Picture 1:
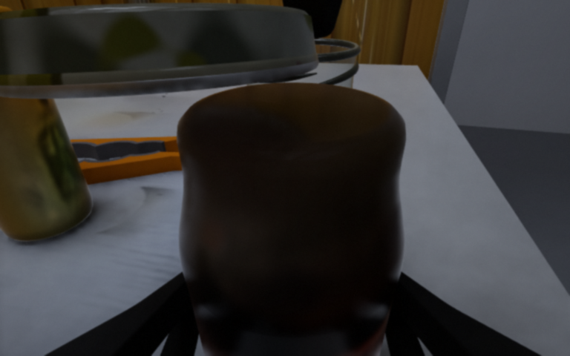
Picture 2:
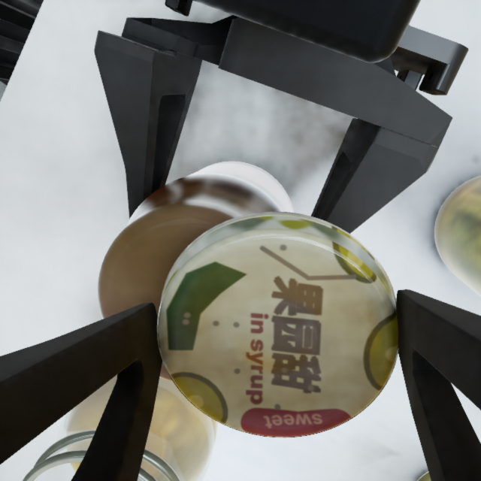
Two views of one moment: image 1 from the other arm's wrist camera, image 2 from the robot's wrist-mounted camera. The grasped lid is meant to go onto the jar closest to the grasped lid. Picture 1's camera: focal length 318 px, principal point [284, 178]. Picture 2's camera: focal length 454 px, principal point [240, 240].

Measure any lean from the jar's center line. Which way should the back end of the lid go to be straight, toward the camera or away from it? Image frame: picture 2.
Toward the camera, by 7°.

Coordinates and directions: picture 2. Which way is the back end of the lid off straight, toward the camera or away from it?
Away from the camera, by 7°.

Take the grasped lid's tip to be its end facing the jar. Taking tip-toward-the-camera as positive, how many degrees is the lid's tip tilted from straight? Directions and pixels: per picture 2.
7 degrees

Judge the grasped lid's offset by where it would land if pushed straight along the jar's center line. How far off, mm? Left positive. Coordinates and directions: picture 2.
-24.0 mm

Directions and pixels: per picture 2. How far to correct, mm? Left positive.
24.0 mm
